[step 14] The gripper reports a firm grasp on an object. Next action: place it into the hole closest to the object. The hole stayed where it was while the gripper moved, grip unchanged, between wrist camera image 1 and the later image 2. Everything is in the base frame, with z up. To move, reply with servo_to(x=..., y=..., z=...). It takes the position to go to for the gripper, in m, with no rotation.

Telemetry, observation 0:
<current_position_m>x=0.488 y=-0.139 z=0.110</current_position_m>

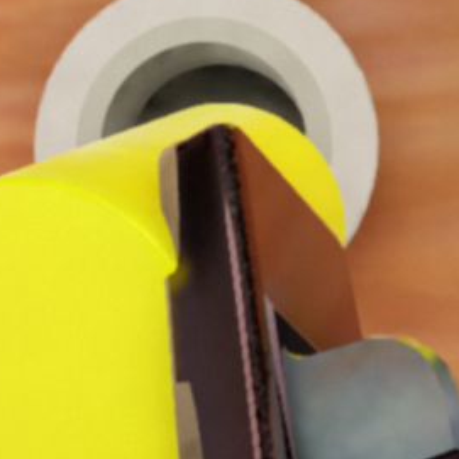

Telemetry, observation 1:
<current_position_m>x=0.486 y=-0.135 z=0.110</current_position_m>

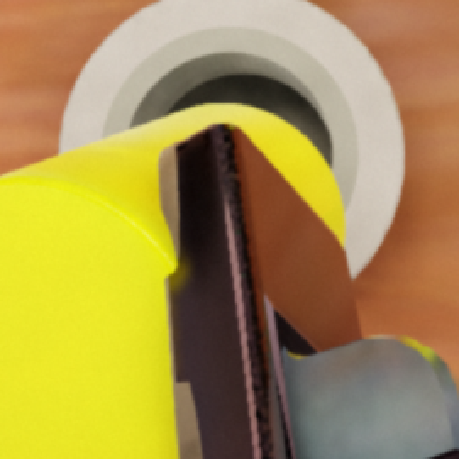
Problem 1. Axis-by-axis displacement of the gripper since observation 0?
x=-0.002 y=0.004 z=0.000
